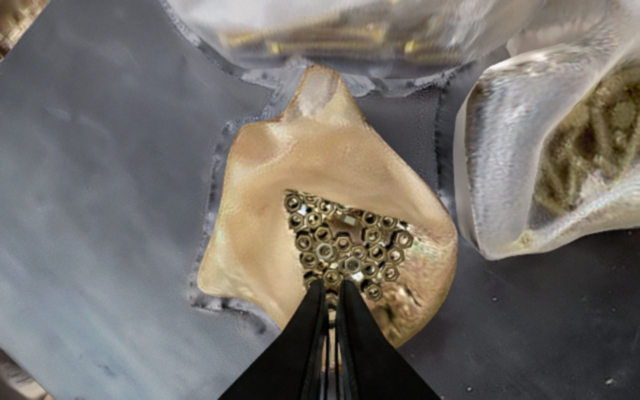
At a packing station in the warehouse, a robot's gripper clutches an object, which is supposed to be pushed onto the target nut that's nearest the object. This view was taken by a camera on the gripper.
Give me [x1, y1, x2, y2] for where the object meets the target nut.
[290, 240, 390, 340]
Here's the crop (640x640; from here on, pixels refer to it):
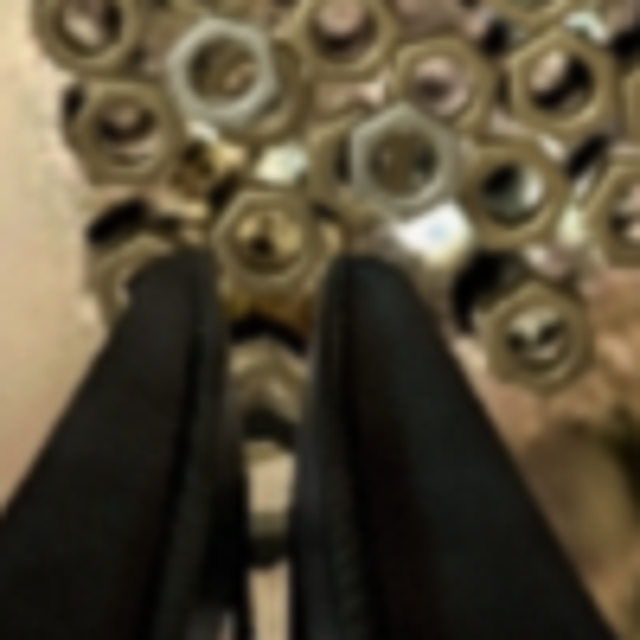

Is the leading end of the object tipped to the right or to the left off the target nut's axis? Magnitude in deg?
Can't tell exactly from this view: somewhere between 16° left and 14° right. A closer look or another angle would help.

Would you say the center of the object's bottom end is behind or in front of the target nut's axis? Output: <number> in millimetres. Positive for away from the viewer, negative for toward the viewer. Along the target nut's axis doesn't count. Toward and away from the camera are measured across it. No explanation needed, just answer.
2

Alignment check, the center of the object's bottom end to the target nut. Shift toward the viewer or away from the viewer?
toward

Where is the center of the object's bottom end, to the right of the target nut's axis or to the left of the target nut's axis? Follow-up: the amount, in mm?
0 mm

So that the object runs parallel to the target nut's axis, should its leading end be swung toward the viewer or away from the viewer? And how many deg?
Hard to tell from this view: somewhere between 14° toward and 16° away. A closer look or another angle would help.
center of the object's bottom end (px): [262, 465]
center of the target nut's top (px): [269, 245]
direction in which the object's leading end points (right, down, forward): [0.04, 0.04, 1.00]
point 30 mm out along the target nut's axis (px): [264, 393]
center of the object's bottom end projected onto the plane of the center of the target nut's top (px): [268, 275]
